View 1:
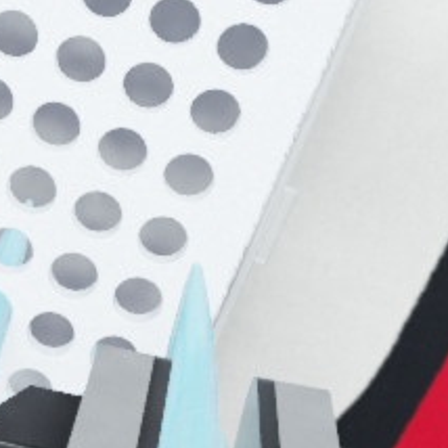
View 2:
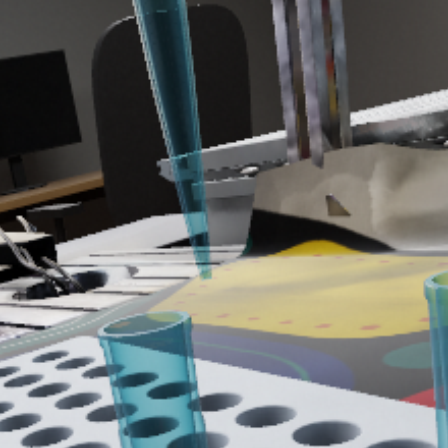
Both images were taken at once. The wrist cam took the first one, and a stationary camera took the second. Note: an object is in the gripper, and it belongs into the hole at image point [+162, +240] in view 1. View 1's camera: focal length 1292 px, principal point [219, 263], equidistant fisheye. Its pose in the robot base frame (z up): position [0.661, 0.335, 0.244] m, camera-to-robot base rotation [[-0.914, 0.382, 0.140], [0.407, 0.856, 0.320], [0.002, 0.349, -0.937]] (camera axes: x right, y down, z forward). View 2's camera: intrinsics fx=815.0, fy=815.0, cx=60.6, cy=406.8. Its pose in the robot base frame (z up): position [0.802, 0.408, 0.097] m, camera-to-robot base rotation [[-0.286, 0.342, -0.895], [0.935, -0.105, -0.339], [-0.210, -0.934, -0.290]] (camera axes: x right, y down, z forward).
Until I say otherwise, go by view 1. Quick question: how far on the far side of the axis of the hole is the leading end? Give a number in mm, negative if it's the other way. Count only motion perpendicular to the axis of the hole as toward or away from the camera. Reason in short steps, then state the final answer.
View 1: leading end at [196, 267], hole at [162, 240]
View 2: leading end at [206, 278], hole at [215, 401]
Let g be the gap along the axis, d the offset away from view 1's camera, and s the offset to the right in view 1
s ≈ 5.2 mm
In view 1 it looks 3.1 mm out along the axis: 0.33 g + 0.94 d - 0.04 s = 3.1
In view 2 it looks 16.9 mm out along the axis: 0.95 g - 0.2 d + 0.25 s = 16.9
Solving: g = 16.0 mm, d = -2.1 mm
Final answer: -2.1

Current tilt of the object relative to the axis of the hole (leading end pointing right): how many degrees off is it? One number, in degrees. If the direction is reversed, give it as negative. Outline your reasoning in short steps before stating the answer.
Leading end at [196, 267]
50 mm back along its center line: [185, 437]
If it were straight, that would be at [189, 438]
The difference has a component of 4.3 px left
At about 9.72 px/mm, that's 4.3 / 9.72 = 0.4 mm
Its tail end leans asin(0.4 / 50) = 0° that way
Final answer: 0
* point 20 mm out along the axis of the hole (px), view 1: [156, 289]
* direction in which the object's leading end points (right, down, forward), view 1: [0.01, -0.35, 0.94]
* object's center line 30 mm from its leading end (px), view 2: [167, 47]
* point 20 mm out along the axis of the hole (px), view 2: [191, 258]
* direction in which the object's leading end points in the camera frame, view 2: [0.22, 0.93, 0.29]
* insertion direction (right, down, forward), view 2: [0.21, 0.93, 0.29]
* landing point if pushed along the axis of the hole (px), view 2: [224, 387]
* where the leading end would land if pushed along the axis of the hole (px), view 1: [198, 230]

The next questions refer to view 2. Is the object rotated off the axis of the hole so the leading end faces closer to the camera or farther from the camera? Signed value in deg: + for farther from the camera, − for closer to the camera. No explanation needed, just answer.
0

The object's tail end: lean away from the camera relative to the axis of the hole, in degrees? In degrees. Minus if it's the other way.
0
